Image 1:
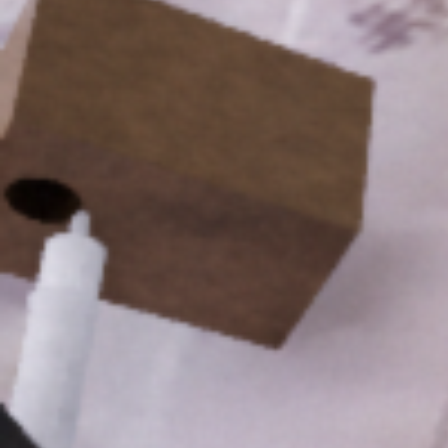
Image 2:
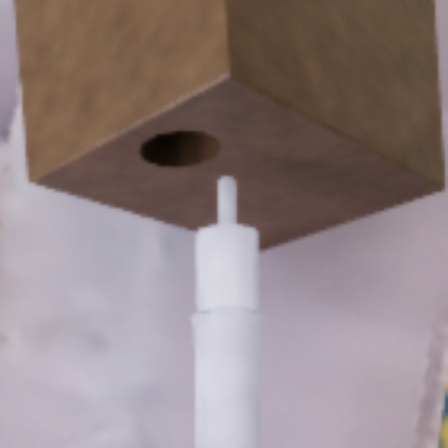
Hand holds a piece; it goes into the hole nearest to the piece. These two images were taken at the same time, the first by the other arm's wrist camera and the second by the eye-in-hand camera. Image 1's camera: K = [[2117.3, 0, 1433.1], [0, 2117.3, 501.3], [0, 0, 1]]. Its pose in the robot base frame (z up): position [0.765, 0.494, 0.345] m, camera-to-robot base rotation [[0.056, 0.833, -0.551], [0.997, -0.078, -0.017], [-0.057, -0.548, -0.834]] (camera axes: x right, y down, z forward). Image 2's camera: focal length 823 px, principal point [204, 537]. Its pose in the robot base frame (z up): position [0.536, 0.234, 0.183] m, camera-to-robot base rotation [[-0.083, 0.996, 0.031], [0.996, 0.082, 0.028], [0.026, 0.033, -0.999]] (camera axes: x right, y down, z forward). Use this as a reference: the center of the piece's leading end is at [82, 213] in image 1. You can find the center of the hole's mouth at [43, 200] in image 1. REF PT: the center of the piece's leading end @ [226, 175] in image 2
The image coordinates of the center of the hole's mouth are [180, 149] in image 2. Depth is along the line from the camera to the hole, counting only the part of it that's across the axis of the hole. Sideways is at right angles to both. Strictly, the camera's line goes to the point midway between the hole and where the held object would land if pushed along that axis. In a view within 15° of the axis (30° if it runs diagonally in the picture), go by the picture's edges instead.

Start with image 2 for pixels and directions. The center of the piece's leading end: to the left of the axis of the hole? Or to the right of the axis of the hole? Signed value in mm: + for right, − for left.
6.8
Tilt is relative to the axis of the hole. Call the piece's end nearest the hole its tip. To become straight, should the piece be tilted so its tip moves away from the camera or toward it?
It should be tilted so its tip moves away from the camera.
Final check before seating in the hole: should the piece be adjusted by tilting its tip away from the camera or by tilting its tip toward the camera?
It should be adjusted by tilting its tip 5° away from the camera.
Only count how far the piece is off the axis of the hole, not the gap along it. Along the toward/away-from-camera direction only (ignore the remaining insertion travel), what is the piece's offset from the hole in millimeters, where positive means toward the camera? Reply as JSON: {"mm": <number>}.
{"mm": -1.8}
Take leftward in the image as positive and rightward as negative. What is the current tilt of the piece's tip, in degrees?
-4°
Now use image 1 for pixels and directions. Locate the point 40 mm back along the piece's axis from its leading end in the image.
[49, 390]
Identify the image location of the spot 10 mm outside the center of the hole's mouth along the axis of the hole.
[35, 239]
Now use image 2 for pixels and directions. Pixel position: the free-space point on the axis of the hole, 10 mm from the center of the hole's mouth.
[185, 216]
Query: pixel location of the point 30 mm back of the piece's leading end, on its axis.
[227, 374]
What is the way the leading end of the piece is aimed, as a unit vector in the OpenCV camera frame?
[-0.01, -0.99, -0.12]
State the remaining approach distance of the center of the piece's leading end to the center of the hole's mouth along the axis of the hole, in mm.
3.7 mm
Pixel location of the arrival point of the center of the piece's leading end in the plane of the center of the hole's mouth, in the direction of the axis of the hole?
[224, 151]
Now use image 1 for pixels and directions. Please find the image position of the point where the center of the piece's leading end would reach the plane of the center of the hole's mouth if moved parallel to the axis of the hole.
[85, 198]
